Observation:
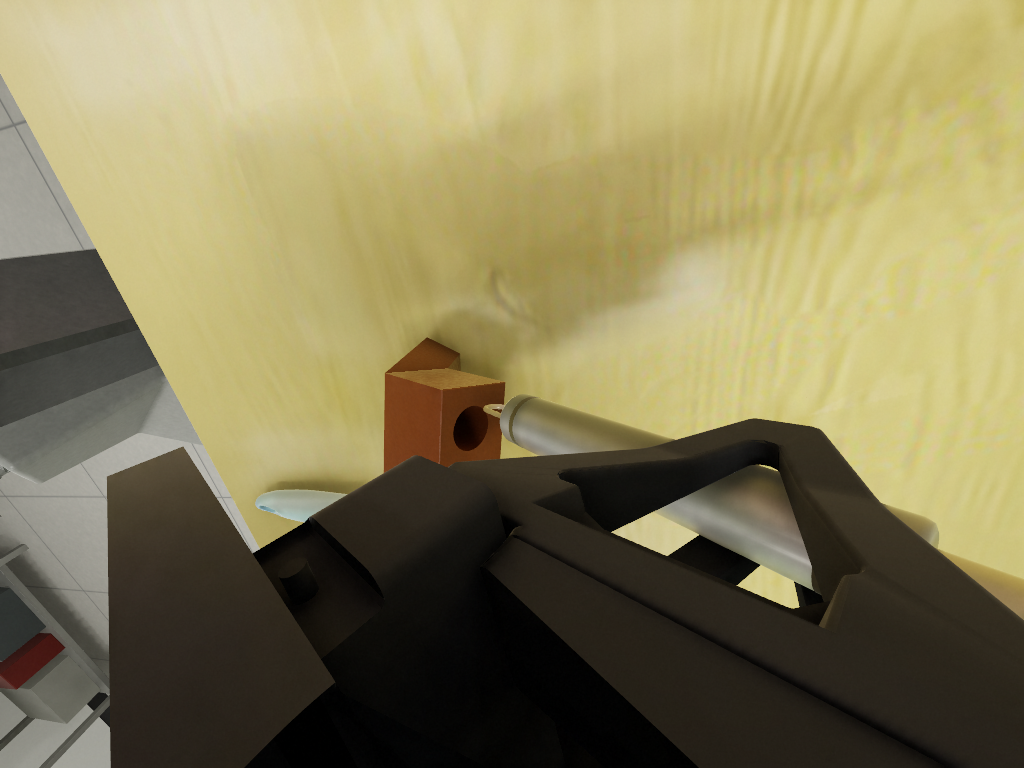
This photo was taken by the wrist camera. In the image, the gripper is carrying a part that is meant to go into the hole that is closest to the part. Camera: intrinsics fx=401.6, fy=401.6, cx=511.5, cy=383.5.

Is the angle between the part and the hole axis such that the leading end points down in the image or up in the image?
up

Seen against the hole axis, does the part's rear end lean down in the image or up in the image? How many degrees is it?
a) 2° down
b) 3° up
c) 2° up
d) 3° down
d

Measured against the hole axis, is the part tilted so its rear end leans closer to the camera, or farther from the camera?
closer

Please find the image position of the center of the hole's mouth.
x=471, y=428

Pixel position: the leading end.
x=489, y=406

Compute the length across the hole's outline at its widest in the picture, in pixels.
47 px

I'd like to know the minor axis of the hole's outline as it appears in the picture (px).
33 px

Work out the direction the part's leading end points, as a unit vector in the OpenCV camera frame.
[-0.58, -0.17, 0.80]

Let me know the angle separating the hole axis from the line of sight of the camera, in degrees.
46°

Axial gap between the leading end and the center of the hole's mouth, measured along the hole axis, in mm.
9.1 mm

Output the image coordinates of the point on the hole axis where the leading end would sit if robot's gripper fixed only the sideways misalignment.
x=485, y=433

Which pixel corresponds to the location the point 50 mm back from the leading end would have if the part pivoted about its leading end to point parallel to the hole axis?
x=593, y=437
